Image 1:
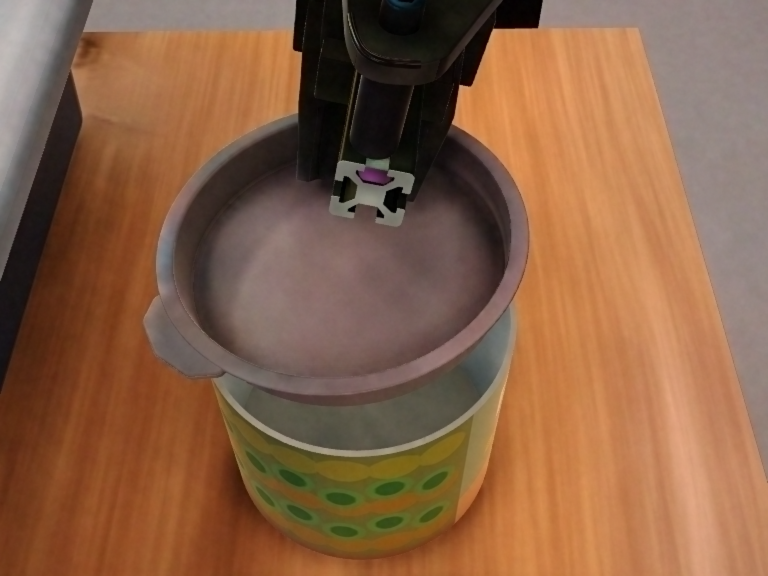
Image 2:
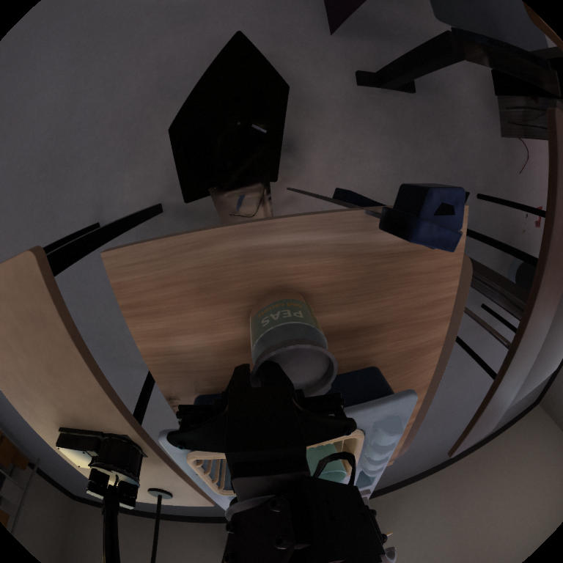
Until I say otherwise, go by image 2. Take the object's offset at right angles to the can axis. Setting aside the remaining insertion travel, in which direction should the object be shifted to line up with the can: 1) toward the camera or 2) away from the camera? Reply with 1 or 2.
1
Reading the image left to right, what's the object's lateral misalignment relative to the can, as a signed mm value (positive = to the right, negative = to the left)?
-1 mm
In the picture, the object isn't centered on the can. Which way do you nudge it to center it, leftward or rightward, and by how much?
Rightward, 1 mm
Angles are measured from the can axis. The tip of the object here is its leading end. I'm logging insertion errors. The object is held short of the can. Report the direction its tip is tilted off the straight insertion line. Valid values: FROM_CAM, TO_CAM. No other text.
TO_CAM
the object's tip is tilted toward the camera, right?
yes
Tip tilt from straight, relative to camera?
4° toward the camera.
